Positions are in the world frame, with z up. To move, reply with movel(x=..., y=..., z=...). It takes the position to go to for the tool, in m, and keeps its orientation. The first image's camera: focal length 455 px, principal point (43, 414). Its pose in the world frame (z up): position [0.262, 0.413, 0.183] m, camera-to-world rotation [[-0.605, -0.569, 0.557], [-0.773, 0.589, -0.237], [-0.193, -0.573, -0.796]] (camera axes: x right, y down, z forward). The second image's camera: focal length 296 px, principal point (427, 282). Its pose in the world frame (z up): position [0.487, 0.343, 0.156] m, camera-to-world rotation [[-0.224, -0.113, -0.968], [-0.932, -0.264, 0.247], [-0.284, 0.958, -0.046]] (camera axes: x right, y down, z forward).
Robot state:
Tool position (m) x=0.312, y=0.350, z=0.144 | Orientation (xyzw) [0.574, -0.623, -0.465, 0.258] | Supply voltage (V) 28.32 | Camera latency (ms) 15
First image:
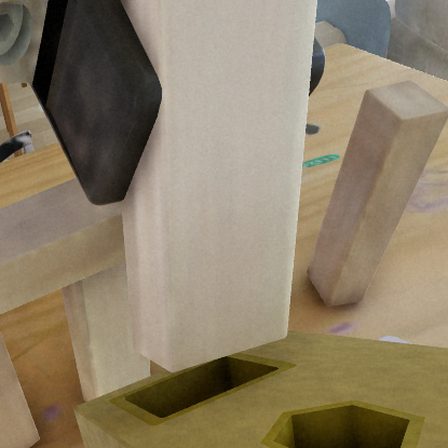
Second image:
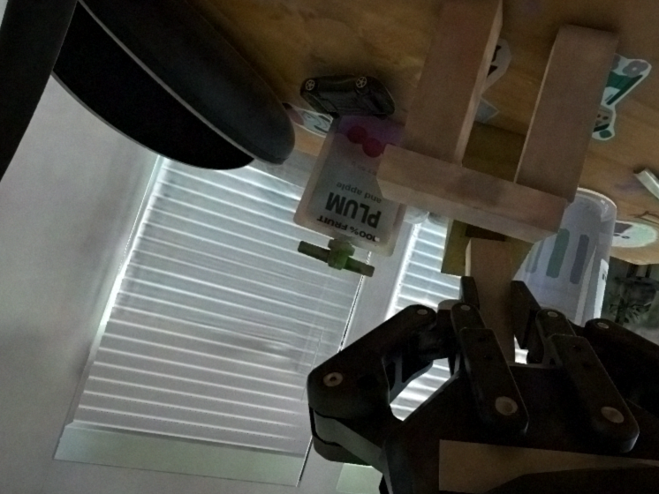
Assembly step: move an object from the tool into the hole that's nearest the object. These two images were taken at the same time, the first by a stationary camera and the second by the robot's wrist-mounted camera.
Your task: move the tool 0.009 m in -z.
movel(x=0.312, y=0.350, z=0.135)

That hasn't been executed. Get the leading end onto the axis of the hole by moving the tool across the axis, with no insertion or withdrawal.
movel(x=0.316, y=0.351, z=0.142)
